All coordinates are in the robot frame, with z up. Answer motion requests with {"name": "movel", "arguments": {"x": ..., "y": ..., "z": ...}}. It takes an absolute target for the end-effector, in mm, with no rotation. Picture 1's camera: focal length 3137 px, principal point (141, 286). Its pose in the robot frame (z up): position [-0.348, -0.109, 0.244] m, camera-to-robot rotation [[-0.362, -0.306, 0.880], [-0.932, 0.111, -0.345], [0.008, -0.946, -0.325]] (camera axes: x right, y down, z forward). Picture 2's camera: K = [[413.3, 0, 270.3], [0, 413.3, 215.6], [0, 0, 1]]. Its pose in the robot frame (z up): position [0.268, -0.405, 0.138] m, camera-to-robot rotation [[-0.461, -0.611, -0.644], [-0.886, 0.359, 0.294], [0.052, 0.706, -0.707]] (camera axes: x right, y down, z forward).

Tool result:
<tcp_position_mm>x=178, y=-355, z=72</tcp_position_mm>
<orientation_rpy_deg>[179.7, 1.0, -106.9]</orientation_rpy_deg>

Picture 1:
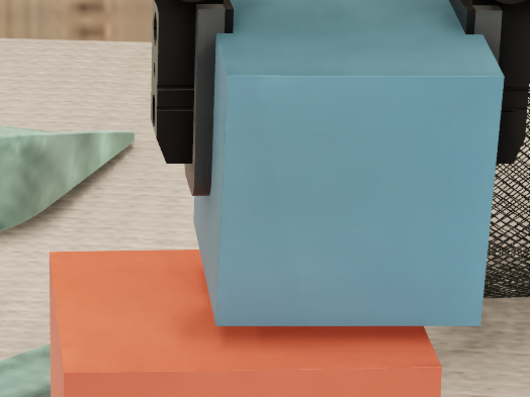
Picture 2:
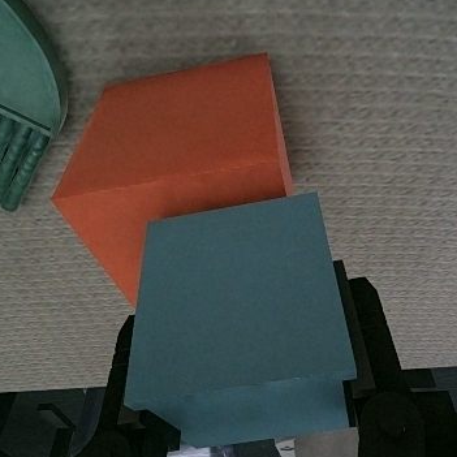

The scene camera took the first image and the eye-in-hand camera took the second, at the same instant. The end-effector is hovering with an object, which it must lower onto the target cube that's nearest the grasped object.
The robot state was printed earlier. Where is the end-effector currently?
x=178, y=-355, z=72
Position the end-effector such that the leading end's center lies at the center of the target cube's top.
{"name": "movel", "arguments": {"x": 182, "y": -336, "z": 66}}
